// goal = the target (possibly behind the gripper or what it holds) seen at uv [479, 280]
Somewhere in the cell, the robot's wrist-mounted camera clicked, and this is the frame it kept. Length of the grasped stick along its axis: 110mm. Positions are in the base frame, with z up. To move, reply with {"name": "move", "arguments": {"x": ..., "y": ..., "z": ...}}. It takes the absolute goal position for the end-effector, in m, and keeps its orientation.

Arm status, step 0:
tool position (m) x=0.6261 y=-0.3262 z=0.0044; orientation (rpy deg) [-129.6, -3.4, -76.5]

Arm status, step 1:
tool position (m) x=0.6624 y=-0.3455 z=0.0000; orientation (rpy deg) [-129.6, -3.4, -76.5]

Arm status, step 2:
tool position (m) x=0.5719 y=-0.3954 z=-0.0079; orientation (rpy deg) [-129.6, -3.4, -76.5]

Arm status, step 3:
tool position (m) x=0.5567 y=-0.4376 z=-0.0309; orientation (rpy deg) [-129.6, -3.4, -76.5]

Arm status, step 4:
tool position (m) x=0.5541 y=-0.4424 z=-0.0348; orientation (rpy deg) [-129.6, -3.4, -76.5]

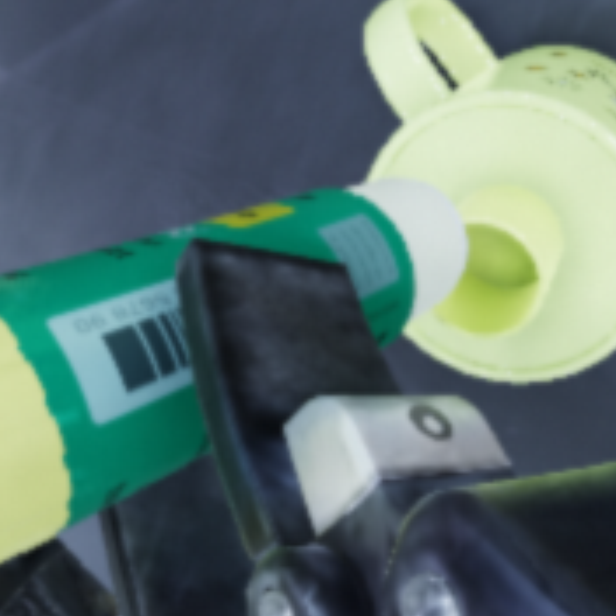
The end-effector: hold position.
{"name": "move", "arguments": {"x": 0.5541, "y": -0.4424, "z": -0.0348}}
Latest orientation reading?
[-129.6, -3.4, -76.5]
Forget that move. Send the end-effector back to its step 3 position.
{"name": "move", "arguments": {"x": 0.5567, "y": -0.4376, "z": -0.0309}}
